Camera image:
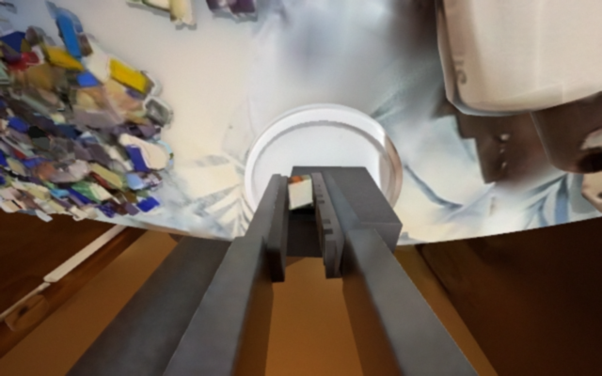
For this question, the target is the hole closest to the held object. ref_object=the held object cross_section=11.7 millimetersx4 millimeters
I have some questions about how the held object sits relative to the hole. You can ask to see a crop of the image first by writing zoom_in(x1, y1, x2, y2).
zoom_in(240, 140, 340, 240)
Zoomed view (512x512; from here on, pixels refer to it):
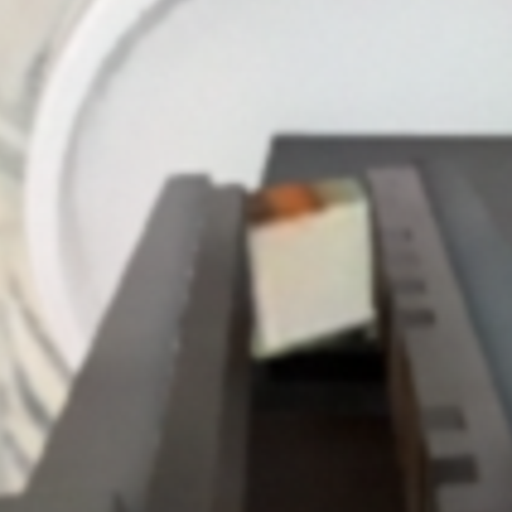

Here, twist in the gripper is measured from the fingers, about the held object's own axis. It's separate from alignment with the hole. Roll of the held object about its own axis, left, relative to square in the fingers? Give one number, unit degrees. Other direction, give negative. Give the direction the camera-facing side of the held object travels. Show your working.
Across its leading end, its midline runs from (250, 346) to (375, 324)
Square in the fingers, that would run from (248, 337) to (378, 334)
So it's rolled about 15° right
Final answer: -15

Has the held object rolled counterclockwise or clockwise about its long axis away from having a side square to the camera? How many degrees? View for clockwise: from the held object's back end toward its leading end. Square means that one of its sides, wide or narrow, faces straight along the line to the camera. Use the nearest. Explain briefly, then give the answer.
Across its leading end, its midline runs from (250, 346) to (375, 324)
Square to the camera, that would run from (248, 336) to (378, 335)
So it's rolled about 16° counterclockwise
Final answer: counterclockwise, 16°

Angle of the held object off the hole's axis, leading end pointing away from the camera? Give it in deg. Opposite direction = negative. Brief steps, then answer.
Leading end at (313, 335)
10 mm back along its center line: (313, 237)
If it were straight, that would be at (312, 237)
The difference has a component of 0.5 px toward the camera
At about 5.51 px/mm, that's 0.5 / 5.51 = 0.1 mm
Its back end leans asin(0.1 / 10) = 1° that way, so its leading end points away from the camera
Final answer: +1

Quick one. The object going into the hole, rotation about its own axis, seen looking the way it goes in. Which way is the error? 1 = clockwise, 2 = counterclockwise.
2

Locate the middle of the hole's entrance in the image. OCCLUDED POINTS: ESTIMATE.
(332, 366)

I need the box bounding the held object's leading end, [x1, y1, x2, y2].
[245, 313, 382, 359]

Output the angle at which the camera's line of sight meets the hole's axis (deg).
54°

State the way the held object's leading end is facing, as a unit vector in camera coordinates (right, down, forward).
[0.01, 0.88, 0.48]

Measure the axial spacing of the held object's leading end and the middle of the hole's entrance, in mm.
3.7 mm

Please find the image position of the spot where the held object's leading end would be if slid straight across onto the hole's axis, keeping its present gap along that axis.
(332, 332)

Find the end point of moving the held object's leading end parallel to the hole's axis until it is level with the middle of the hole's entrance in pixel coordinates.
(314, 369)

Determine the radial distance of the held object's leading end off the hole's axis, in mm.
1.7 mm
